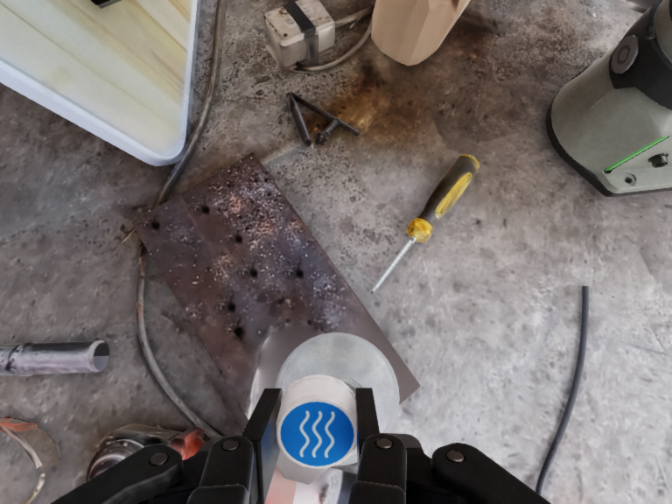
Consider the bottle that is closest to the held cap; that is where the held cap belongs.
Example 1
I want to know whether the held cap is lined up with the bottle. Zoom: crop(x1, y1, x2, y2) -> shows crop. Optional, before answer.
crop(240, 330, 400, 490)
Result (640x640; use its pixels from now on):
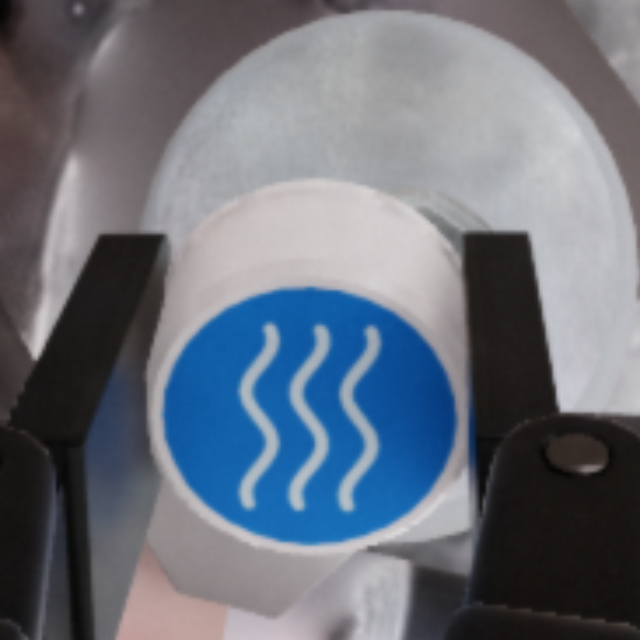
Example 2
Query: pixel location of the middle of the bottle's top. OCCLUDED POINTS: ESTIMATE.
[407, 320]
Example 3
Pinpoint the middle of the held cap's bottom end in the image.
[317, 324]
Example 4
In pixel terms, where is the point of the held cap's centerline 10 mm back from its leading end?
[310, 390]
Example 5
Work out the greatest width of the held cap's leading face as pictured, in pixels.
319 px
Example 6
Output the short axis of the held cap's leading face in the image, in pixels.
282 px
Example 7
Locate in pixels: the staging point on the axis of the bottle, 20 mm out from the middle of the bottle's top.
[415, 350]
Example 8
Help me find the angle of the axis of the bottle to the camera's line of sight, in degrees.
8°
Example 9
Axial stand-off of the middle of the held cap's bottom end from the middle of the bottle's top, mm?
Unclear from nearly end-on: roughly 0 to 14 mm. A look from the side would settle it.
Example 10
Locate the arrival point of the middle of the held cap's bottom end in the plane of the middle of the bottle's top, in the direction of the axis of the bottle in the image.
[319, 311]
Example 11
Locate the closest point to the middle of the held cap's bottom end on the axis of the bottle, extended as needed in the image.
[410, 335]
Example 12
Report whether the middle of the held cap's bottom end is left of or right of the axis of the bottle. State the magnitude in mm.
left, 9.2 mm
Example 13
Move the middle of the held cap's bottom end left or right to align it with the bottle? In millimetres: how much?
right, 9.2 mm
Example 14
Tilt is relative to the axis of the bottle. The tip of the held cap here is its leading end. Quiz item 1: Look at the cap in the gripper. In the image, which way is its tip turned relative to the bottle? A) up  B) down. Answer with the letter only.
A
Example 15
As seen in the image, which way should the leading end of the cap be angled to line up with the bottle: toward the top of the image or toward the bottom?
bottom
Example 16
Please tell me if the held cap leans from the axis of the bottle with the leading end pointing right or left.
right
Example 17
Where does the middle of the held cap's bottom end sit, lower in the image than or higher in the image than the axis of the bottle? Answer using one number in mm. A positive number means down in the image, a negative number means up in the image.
-1.0
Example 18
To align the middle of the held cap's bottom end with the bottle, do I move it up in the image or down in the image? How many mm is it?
down, 1.0 mm
